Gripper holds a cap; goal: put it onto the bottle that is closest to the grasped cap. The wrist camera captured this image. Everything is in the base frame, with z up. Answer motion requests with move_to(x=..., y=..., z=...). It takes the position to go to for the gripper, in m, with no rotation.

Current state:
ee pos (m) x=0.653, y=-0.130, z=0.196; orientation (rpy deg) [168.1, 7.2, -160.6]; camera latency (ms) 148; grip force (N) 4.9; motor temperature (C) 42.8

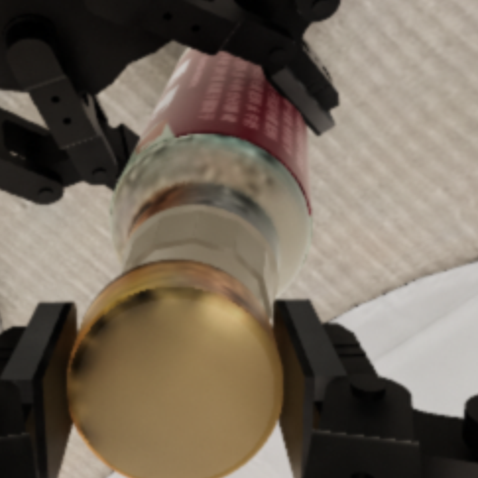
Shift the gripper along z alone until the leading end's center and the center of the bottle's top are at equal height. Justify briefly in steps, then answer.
Now at x=0.653, y=-0.130, z=0.196
Move by x=0.000, y=0.000, z=-0.015
x: 0.653 + 0.000 = 0.653
y: -0.130 + 0.000 = -0.130
z: 0.196 - 0.015 = 0.181
Answer: move_to(x=0.653, y=-0.130, z=0.181)
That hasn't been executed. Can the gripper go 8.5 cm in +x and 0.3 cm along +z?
move_to(x=0.738, y=-0.130, z=0.199)
